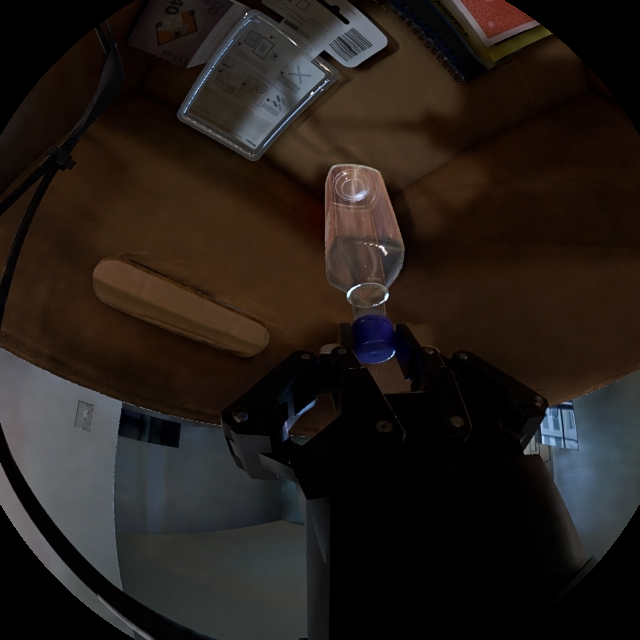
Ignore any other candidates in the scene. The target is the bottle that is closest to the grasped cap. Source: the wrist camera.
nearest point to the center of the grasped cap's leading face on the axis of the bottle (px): (371, 327)
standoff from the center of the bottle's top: 8.2 mm
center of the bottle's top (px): (370, 317)
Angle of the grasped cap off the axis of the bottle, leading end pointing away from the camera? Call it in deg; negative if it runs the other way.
11
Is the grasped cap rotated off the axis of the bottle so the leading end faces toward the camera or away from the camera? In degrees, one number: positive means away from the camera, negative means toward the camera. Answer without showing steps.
11
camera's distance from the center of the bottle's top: 18.4 cm
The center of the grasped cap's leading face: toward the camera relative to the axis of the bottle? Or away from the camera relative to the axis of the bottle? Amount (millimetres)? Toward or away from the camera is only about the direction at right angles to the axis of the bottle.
toward, 0.4 mm
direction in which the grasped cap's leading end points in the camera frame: [0.04, -0.77, 0.64]
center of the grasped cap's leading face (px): (371, 327)
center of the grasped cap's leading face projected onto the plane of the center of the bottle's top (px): (370, 317)
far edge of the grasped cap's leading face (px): (372, 339)
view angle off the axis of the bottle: 61°
